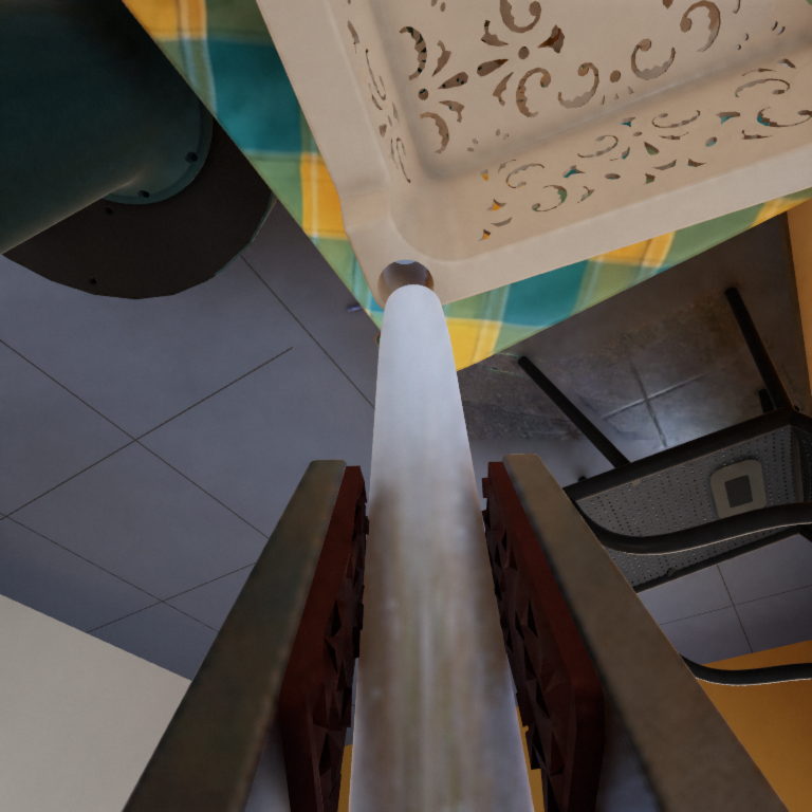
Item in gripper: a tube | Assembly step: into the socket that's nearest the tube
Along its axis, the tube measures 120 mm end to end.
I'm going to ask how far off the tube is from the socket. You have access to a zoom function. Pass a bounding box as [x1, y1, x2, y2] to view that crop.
[280, 190, 550, 460]
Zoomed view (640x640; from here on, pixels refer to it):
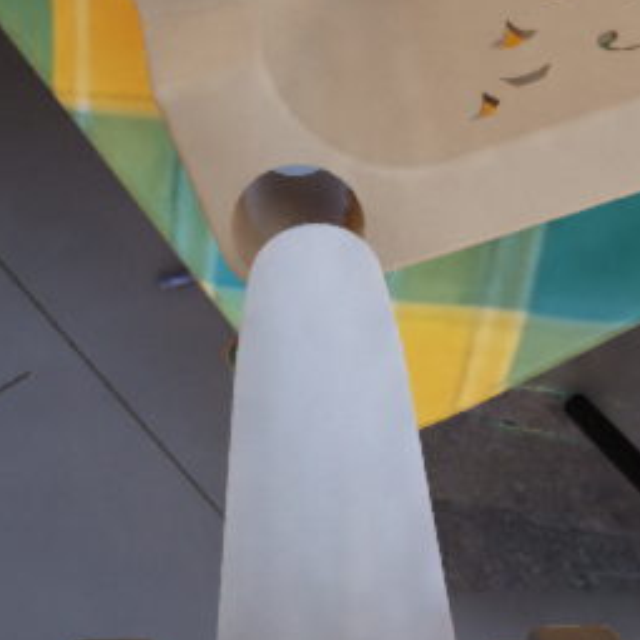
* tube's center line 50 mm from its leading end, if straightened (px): (326, 594)
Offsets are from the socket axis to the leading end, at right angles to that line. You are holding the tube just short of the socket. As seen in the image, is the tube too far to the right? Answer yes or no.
Yes
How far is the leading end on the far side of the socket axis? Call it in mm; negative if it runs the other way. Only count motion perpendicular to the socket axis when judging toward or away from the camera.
-0.2
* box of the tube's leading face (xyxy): [247, 221, 383, 344]
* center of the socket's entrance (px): (297, 228)
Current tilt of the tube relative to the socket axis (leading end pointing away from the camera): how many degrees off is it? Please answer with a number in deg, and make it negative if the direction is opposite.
2
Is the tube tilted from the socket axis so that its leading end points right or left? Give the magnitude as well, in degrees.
0 deg
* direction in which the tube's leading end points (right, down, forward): [-0.01, -0.61, 0.79]
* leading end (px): (315, 285)
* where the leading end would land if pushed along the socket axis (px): (313, 226)
